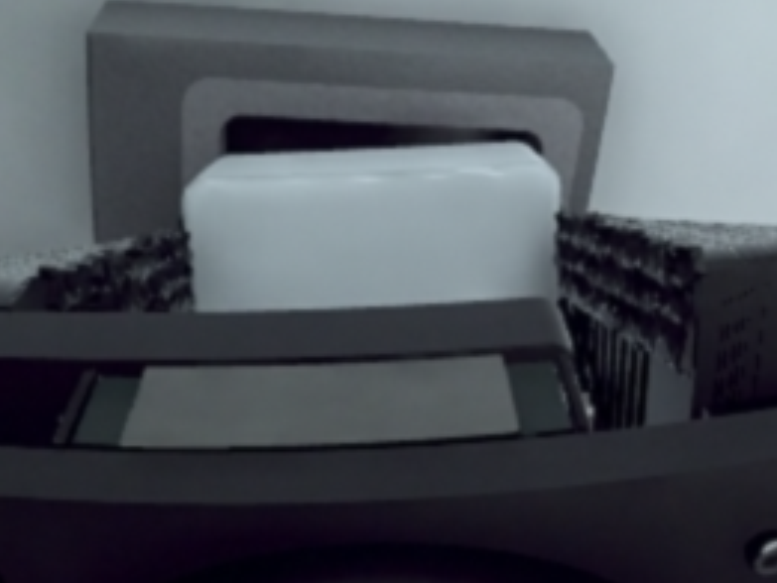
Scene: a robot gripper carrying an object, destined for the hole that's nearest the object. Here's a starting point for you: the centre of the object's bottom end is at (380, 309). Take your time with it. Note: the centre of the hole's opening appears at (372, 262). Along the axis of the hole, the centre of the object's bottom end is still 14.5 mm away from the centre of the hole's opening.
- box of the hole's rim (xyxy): [218, 112, 546, 381]
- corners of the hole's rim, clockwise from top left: (219, 112), (546, 131), (501, 381), (218, 372)
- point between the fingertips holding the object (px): (375, 256)
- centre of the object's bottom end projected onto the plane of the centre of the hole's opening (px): (375, 266)
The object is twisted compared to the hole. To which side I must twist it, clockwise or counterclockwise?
Clockwise
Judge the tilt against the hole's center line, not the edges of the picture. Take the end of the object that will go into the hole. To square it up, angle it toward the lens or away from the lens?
Toward the lens
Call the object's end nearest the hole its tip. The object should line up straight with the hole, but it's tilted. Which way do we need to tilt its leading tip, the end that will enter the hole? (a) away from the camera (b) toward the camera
b
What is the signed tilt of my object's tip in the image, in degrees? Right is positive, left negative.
2°
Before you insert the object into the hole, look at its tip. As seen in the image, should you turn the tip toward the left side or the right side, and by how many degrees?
The left side, 2 degrees
